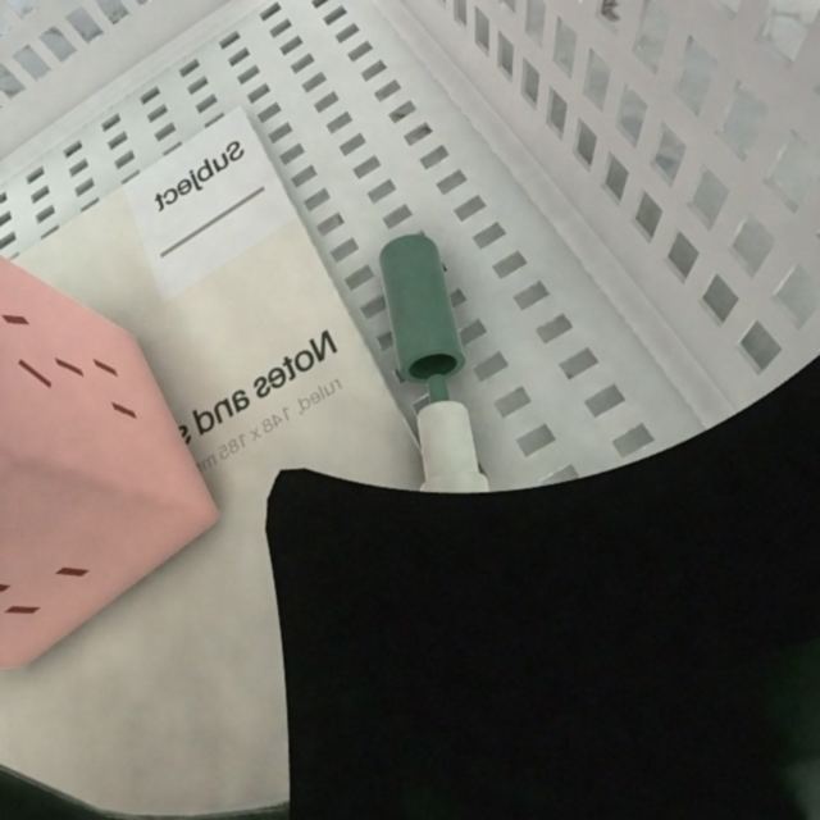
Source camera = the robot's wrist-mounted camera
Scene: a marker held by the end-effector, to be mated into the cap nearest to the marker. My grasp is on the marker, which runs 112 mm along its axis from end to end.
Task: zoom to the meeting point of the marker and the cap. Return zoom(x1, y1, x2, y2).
zoom(340, 310, 550, 520)
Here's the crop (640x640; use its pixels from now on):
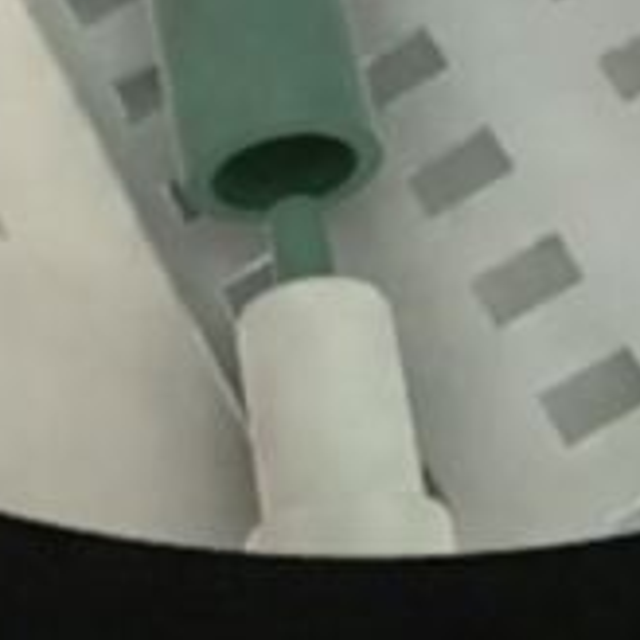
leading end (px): [293, 201]
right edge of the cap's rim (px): [359, 156]
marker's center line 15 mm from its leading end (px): [327, 408]
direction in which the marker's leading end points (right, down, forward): [-0.12, -0.88, 0.46]
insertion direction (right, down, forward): [-0.17, -0.89, 0.42]
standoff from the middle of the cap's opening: 3.4 mm
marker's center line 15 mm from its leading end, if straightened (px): [339, 410]
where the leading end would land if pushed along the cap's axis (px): [283, 156]
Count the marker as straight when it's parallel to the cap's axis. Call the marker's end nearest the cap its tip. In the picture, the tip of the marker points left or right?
right
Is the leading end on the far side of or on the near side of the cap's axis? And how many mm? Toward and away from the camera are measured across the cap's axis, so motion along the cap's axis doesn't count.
2.3 mm to the near side
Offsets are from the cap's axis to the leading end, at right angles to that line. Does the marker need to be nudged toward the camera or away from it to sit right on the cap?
Away from it
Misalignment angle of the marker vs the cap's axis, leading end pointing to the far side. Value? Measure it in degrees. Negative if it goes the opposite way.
3
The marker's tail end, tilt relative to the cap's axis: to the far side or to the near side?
near side
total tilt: 4°
